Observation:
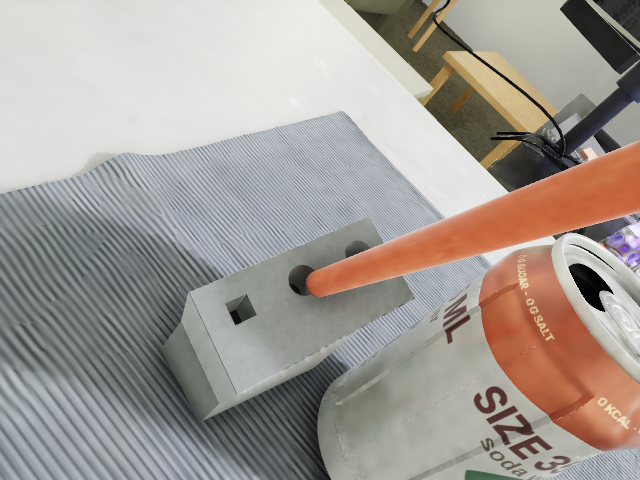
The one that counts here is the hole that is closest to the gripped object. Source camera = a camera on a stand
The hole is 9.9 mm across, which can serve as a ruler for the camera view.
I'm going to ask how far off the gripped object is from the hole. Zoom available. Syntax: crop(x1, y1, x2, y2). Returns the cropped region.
crop(270, 230, 370, 330)
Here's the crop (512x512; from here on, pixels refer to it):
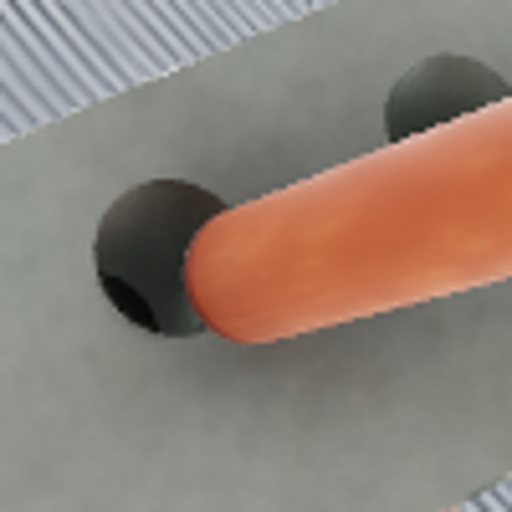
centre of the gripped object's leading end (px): [243, 277]
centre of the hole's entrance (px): [173, 257]
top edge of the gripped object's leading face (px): [246, 211]
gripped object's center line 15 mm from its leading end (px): [346, 243]
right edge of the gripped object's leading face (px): [304, 284]
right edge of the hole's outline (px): [251, 264]
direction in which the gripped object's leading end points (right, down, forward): [-0.38, 0.21, 0.90]
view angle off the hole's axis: 23°
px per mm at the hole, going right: 16.0
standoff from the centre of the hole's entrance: 0.7 mm
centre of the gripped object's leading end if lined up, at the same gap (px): [176, 253]
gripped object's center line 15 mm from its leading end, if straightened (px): [326, 203]
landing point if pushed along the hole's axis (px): [239, 281]
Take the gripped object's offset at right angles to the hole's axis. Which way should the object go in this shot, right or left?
It should go left.
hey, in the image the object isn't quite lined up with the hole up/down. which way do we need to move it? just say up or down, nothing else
up
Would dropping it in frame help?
No
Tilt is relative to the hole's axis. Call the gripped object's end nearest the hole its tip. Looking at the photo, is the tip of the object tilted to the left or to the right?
To the left.
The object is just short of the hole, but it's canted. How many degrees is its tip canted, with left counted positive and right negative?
+5°
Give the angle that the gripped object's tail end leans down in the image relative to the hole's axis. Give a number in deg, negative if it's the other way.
+8
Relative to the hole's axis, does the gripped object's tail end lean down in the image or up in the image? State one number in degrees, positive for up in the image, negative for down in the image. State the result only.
-8
